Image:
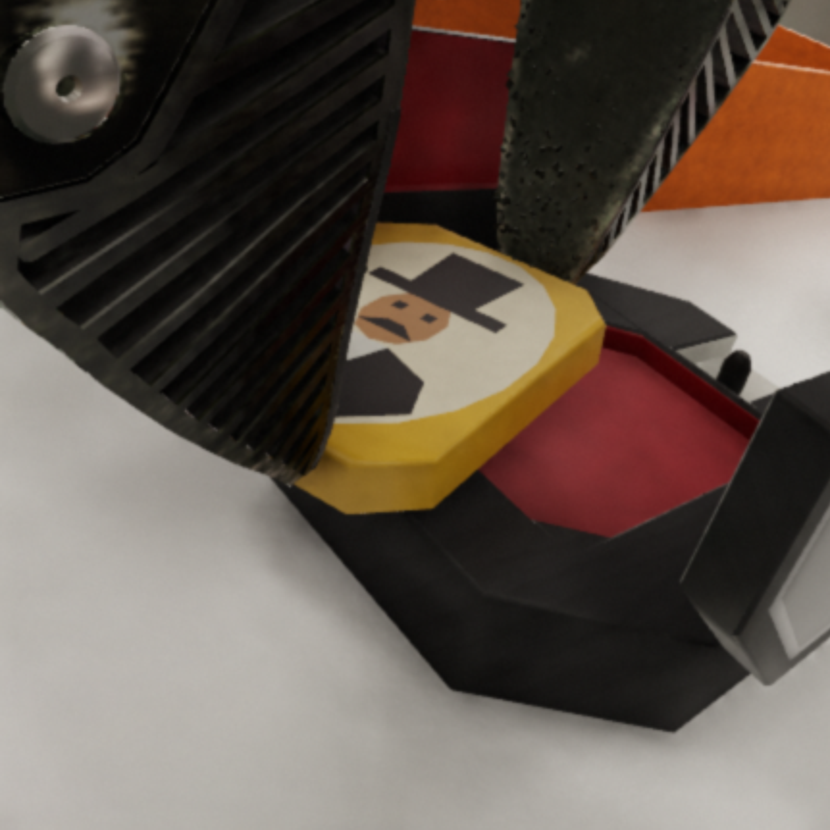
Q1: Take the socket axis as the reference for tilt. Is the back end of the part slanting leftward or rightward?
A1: It slants leftward.
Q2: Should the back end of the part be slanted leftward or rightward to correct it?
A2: It should be slanted rightward.
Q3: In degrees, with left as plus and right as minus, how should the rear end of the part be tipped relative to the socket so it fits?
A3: -6°
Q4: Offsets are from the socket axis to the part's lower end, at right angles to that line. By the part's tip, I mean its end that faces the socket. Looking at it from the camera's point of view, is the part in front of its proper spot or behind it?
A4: front
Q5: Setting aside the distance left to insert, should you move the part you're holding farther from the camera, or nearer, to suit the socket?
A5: Farther
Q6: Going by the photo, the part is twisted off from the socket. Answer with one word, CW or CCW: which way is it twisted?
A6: CCW
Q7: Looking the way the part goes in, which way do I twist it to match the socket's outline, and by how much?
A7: Clockwise, 17°
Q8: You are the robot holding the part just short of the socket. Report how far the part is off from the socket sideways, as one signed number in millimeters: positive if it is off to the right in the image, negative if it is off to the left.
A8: -27.1 mm
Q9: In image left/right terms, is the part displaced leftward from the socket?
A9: Yes
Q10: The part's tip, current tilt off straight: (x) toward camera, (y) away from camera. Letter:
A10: y
